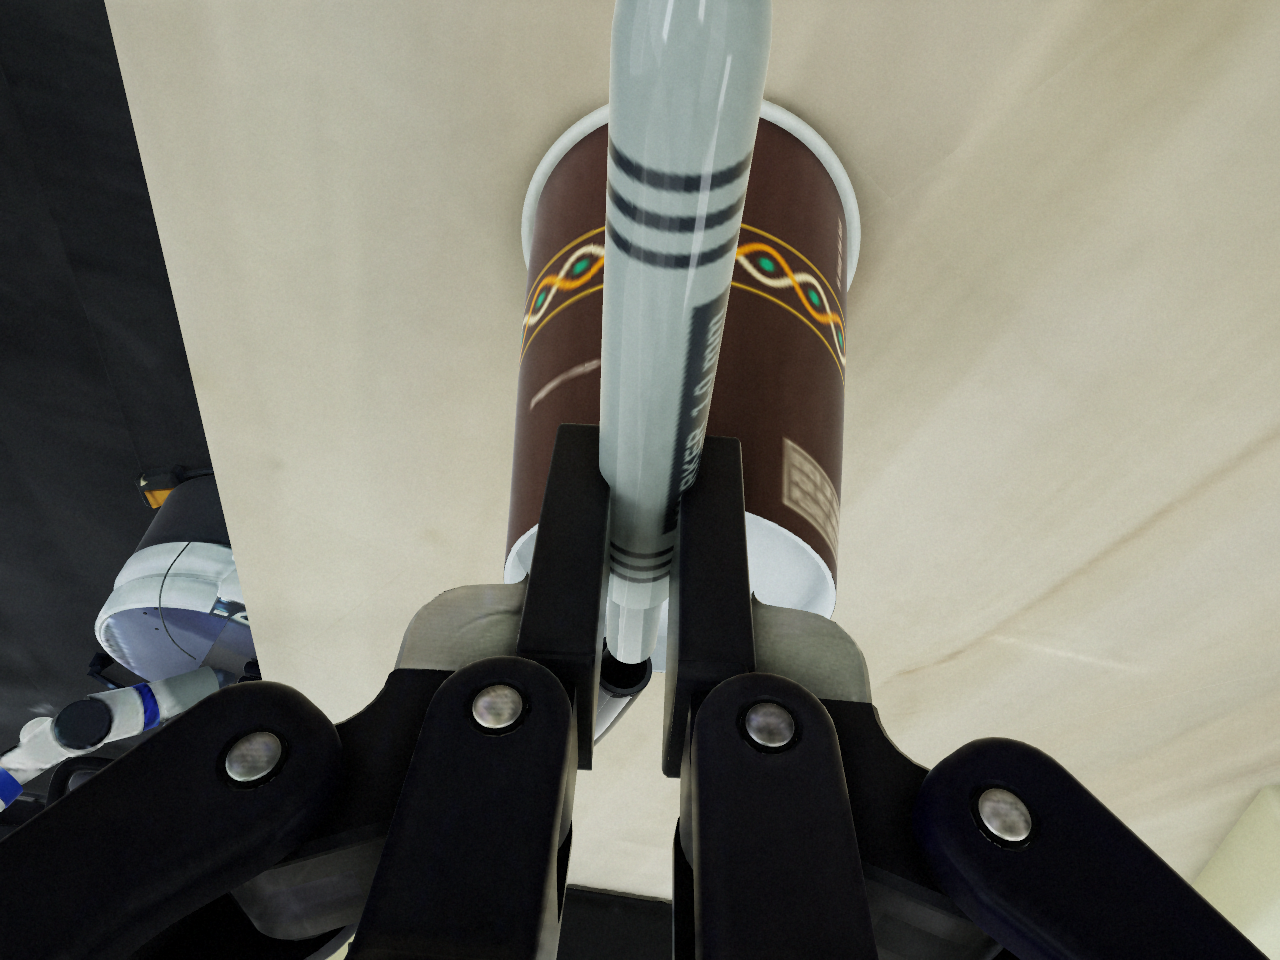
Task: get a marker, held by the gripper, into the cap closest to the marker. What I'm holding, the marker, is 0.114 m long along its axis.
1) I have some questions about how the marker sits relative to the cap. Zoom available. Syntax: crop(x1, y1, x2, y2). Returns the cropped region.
crop(560, 530, 810, 780)
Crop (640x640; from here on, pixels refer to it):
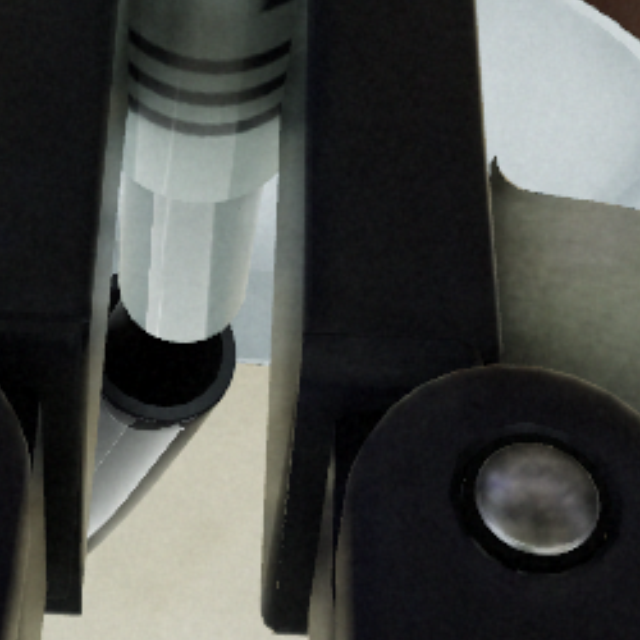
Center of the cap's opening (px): [157, 341]
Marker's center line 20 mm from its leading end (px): [194, 156]
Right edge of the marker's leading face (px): [246, 283]
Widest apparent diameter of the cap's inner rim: 137 px
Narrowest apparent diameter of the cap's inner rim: 121 px
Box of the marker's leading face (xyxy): [118, 221, 246, 342]
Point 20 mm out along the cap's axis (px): [241, 219]
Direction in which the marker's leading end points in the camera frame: [-0.05, 0.56, 0.83]
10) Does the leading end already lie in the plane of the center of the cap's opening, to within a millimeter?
No
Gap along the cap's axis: 12.8 mm
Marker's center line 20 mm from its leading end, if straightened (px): [277, 142]
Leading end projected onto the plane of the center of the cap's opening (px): [132, 355]
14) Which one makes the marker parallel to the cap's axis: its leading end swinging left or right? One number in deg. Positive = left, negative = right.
15
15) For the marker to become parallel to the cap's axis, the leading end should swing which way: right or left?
Left
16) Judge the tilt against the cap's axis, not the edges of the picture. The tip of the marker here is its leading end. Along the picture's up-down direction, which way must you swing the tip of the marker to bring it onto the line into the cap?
Downward
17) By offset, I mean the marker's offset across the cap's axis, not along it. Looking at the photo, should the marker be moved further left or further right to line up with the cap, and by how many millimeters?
Further right, 2.0 mm
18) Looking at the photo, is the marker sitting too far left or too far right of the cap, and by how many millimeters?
Too far left, 2.0 mm
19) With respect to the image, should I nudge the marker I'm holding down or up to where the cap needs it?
up
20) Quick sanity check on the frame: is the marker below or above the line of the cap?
Below
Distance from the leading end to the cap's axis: 2.4 mm
